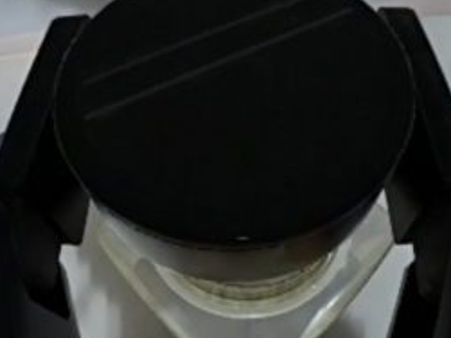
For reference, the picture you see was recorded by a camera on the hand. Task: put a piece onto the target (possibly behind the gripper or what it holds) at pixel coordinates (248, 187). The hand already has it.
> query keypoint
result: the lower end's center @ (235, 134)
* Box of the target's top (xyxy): [143, 100, 354, 293]
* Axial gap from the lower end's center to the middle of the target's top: 24 mm
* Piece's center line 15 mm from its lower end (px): (232, 78)
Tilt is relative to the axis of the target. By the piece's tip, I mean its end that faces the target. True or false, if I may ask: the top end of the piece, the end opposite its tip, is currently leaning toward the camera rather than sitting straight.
False
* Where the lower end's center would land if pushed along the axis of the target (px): (238, 187)
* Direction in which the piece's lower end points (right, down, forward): [0.10, 0.64, 0.76]
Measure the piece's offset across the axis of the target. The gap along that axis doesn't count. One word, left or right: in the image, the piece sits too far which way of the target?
left
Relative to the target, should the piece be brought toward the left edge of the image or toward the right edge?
It should be brought toward the right edge.
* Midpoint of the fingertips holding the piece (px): (233, 31)
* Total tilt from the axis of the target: 3°
